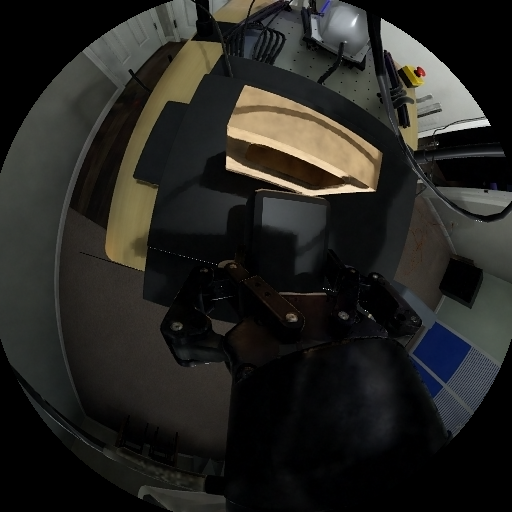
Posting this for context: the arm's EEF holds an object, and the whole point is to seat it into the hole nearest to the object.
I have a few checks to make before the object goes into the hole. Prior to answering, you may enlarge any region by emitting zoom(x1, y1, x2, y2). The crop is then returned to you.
zoom(200, 130, 430, 360)
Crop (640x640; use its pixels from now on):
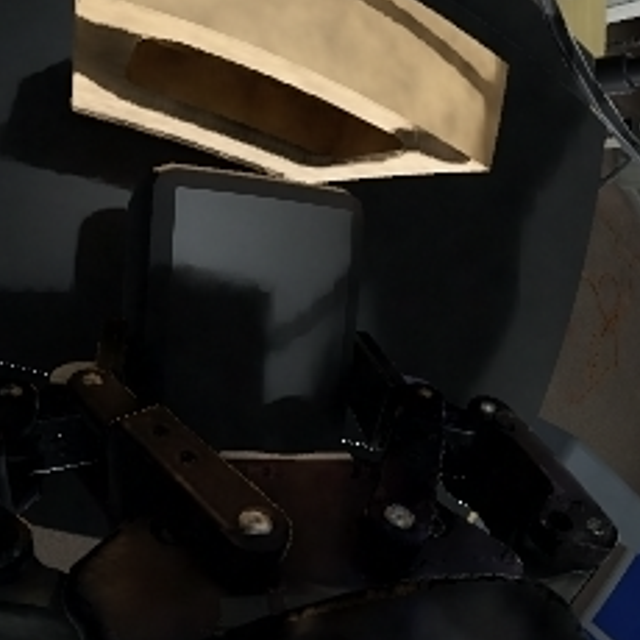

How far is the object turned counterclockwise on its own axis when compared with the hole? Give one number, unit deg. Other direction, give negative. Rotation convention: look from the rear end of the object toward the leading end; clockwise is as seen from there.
0

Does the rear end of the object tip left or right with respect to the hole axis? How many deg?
13° right

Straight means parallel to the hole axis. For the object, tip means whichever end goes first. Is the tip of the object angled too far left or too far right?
Too far left

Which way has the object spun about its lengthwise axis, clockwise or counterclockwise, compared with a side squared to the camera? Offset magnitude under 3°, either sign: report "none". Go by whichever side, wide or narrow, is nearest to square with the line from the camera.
clockwise

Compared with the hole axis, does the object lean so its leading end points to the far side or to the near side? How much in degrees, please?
3° to the far side

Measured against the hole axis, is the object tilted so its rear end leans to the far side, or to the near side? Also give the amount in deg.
3° to the near side

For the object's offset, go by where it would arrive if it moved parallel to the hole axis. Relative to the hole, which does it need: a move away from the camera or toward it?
toward

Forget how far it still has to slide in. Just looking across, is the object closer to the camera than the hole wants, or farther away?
farther away

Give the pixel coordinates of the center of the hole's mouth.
x=259, y=105

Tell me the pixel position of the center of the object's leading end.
x=244, y=182

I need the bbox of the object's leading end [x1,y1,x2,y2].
[141, 159, 356, 201]

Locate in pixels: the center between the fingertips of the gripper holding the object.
x=233, y=344

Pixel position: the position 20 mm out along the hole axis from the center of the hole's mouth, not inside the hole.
x=240, y=172

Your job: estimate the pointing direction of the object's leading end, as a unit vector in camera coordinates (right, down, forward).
[0.06, -0.99, -0.14]

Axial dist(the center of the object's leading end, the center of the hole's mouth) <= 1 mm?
no

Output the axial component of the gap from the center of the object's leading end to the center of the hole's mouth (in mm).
17.2

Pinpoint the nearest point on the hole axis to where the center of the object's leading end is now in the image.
x=243, y=162

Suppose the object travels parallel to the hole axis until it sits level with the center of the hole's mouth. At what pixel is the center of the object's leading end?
x=258, y=135

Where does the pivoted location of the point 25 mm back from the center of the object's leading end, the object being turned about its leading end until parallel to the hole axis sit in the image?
x=223, y=254
